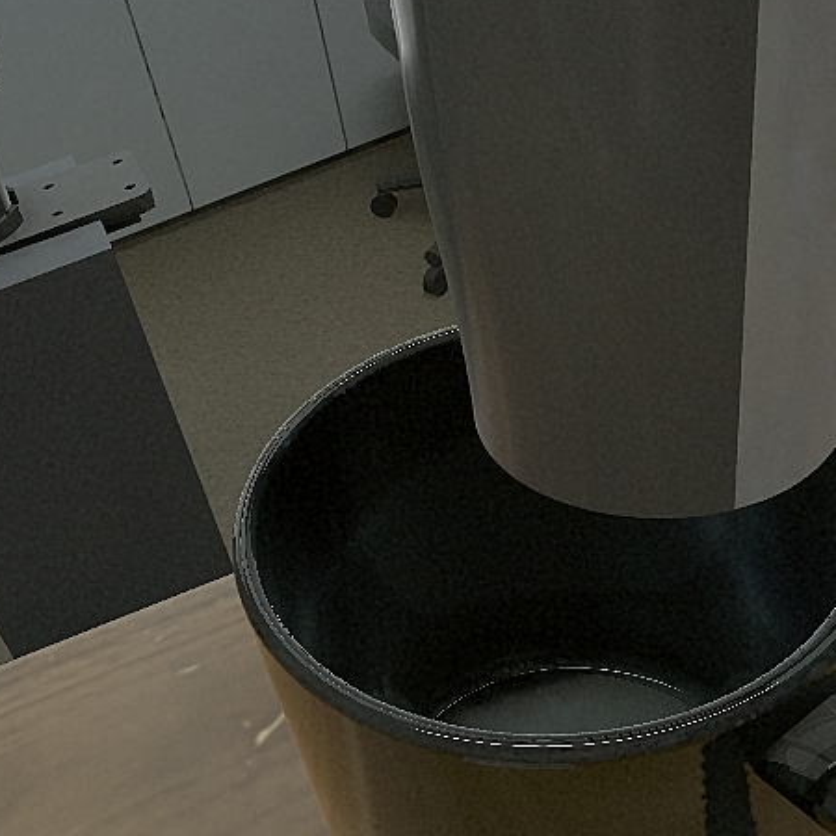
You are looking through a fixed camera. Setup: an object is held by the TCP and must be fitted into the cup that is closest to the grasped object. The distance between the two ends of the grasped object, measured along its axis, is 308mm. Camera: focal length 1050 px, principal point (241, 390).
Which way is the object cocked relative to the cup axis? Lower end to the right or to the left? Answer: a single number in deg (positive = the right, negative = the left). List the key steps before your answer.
Lower end at (649, 406)
50 mm back along its center line: (643, 37)
If it were straight, that would be at (631, 43)
The difference has a component of 12.9 px to the right
At about 10.09 px/mm, that's 12.9 / 10.09 = 1.3 mm
Its back end leans asin(1.3 / 50) = 1° that way, so its lower end points to the left
Final answer: -1
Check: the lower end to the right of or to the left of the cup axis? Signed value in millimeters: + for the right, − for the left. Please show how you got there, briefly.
Lower end at (649, 406), cup at (531, 481)
Gap along the axis ≈ 13.2 mm
Pushed straight in, it lands at (652, 478)
Its miss has a component of 121.4 px to the right
Scale that way ≈ 7.32 px/mm
Offset = 121.4 / 7.32 = 16.6 mm
Final answer: +16.6
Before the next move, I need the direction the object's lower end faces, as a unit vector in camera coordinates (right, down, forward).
[0.23, 0.80, 0.56]
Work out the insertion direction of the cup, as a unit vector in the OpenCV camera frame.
[0.26, 0.78, 0.56]
